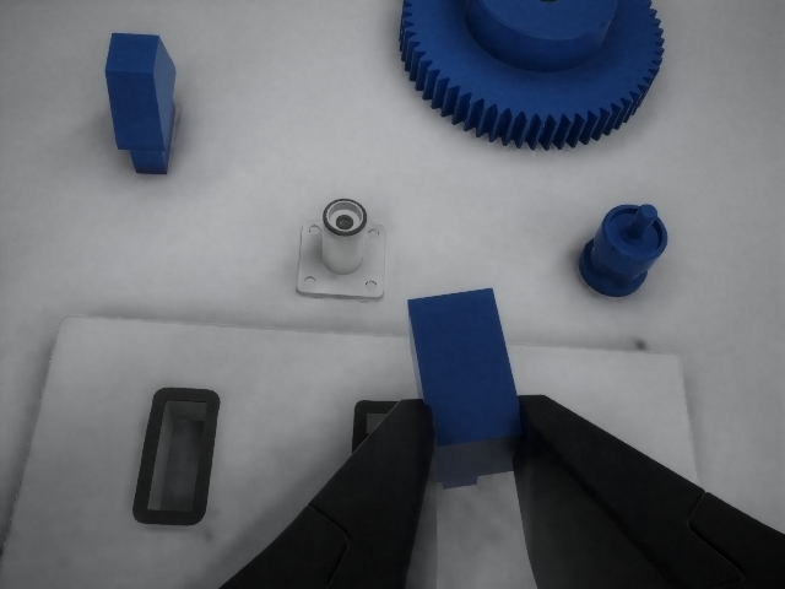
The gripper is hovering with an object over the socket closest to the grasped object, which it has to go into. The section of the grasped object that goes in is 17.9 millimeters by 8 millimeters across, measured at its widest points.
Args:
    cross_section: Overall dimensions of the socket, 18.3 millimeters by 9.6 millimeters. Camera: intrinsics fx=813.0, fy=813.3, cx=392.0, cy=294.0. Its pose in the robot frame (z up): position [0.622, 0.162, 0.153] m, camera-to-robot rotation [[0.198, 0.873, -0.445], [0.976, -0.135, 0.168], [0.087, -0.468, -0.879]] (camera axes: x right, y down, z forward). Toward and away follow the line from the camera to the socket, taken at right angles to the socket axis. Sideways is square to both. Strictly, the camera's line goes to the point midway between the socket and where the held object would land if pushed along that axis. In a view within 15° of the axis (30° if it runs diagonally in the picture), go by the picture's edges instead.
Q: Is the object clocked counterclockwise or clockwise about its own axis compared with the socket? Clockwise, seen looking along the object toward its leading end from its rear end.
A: Counterclockwise
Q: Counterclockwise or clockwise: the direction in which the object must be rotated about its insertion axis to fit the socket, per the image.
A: clockwise
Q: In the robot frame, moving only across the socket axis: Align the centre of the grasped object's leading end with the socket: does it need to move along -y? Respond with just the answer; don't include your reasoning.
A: Yes
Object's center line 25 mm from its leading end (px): [463, 370]
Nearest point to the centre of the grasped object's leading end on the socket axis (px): [400, 440]
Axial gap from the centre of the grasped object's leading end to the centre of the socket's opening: 13.3 mm
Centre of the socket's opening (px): [392, 464]
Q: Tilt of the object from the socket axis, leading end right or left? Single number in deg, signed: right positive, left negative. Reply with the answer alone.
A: +7
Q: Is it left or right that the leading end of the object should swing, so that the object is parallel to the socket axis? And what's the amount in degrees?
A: Left, 7 degrees
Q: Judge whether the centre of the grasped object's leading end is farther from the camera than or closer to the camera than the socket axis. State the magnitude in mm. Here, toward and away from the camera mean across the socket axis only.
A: Farther, 5.2 mm
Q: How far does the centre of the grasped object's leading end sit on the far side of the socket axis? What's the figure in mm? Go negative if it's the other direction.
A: +5.2
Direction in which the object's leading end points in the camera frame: [0.04, 0.47, 0.88]
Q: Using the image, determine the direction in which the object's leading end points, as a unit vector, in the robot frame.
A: [0.03, 0.12, -0.99]
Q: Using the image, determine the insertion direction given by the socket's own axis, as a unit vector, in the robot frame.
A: [0.00, 0.00, -1.00]
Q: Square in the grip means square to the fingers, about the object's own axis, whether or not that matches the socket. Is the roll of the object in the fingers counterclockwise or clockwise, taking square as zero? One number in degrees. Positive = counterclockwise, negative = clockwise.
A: +6
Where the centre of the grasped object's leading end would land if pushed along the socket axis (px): [446, 455]
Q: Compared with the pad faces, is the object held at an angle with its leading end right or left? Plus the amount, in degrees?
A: Right, 1 degree
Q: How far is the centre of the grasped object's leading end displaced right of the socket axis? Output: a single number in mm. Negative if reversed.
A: +8.0
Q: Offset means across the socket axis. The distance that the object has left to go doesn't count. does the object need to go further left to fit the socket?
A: yes
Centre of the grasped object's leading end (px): [458, 431]
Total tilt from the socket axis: 7 degrees
